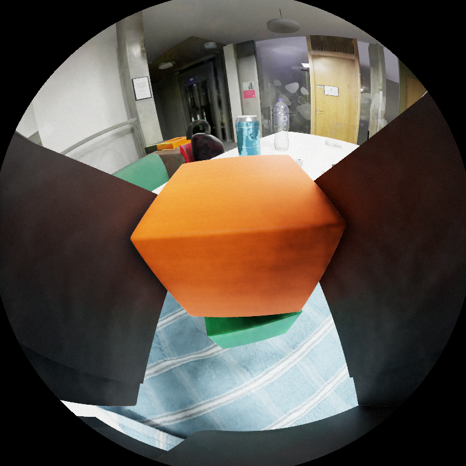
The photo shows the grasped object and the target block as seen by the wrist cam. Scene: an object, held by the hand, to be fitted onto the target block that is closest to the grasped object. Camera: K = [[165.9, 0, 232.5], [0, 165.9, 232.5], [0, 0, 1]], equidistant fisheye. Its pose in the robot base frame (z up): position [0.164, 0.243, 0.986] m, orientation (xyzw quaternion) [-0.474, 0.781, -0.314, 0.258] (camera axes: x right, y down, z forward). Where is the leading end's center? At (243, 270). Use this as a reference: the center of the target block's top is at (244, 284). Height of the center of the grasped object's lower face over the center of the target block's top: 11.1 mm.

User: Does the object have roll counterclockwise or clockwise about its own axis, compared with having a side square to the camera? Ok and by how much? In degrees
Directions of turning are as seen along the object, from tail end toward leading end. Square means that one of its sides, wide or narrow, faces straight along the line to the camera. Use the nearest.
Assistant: Clockwise, 3°
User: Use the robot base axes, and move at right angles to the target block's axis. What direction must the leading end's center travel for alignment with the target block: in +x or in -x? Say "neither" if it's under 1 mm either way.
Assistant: -x
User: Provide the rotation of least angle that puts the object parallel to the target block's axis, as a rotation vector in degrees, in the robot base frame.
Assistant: [0, 0, 0]
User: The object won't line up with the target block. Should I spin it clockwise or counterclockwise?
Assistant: Spin it 12° counterclockwise.
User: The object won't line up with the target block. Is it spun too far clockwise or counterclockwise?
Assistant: It's spun 12° too far clockwise.
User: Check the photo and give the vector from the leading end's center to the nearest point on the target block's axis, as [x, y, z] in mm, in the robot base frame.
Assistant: [-1.9, 0.9, 0.0]
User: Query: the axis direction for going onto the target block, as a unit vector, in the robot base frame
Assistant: [0.00, 0.00, -1.00]
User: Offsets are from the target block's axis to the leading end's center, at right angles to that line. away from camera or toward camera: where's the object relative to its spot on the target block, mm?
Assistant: away from camera, 2.1 mm
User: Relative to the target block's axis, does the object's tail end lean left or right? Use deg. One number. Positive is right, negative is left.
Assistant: 0
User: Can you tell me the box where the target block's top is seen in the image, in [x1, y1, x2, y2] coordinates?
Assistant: [198, 244, 303, 336]
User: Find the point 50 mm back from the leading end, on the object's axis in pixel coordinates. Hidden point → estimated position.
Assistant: (234, 177)
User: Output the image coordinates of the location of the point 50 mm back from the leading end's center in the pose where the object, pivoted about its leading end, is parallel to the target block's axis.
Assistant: (233, 177)
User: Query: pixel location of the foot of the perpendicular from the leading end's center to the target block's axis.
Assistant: (243, 274)
